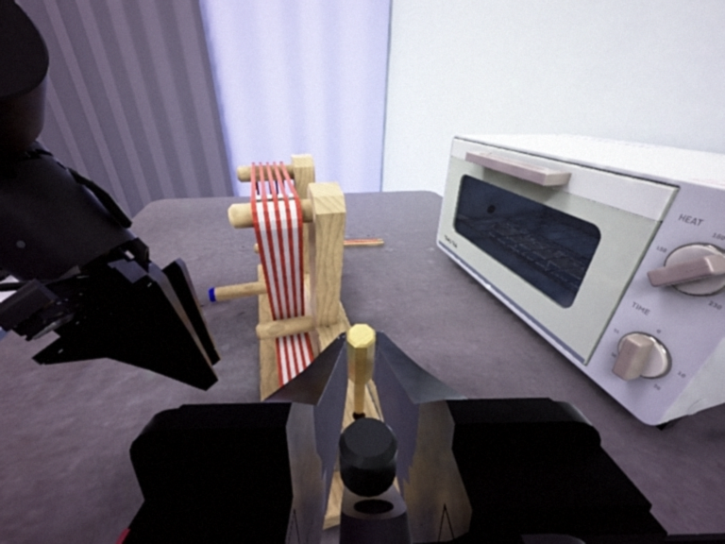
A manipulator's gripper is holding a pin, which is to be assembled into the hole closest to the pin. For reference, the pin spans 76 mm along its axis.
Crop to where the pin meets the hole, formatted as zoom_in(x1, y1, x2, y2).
zoom_in(300, 370, 400, 470)
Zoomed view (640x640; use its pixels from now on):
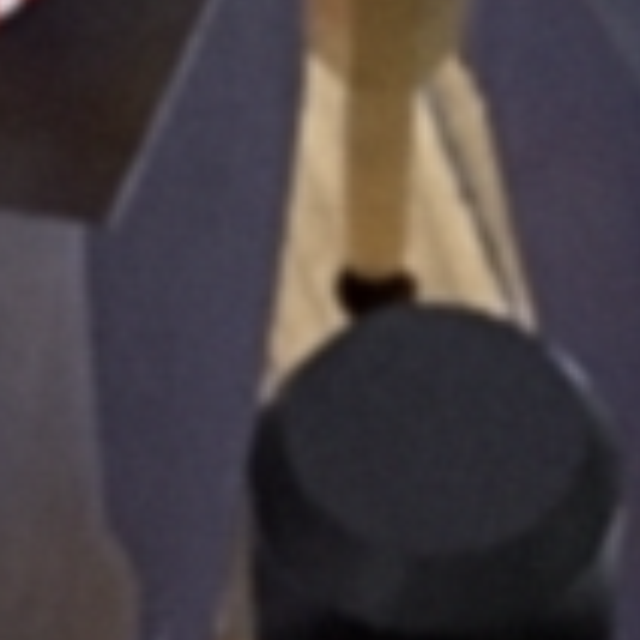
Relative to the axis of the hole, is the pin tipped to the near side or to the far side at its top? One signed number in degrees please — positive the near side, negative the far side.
15
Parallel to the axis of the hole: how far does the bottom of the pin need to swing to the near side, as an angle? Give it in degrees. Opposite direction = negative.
15
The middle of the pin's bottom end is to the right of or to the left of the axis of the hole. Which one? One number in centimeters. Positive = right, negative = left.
0.0
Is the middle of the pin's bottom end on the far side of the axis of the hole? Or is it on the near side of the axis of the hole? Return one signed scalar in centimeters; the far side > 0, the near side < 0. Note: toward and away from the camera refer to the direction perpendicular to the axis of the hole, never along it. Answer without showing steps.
0.0
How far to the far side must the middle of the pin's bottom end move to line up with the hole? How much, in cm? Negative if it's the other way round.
0.0
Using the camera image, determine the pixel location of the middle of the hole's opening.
(375, 288)
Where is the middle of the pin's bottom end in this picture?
(375, 251)
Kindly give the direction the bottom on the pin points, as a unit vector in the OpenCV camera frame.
[-0.02, 0.72, 0.70]
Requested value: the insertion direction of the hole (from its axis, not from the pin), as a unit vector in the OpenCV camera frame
[-0.02, 0.87, 0.49]
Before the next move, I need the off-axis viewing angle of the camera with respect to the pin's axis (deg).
22°
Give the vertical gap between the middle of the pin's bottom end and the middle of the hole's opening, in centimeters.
0.5 cm
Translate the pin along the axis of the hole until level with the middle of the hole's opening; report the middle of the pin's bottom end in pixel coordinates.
(374, 288)
